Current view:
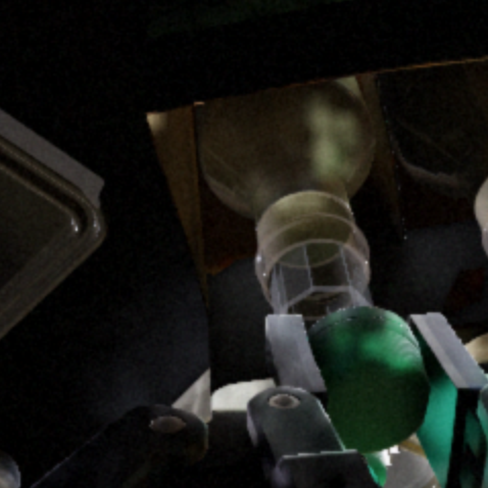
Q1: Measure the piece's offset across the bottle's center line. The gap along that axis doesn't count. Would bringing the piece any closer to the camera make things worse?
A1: No
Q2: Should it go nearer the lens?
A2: Yes
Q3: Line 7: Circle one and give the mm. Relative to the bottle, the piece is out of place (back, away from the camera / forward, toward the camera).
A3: Back, away from the camera, 7 mm
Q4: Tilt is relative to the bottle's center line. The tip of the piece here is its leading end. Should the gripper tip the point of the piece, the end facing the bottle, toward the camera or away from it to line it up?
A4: Toward the camera
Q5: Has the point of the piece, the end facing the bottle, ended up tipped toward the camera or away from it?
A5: Away from it
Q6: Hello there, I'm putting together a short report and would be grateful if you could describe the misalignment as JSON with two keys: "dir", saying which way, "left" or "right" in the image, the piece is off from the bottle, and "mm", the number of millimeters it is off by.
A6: {"dir": "right", "mm": 5}
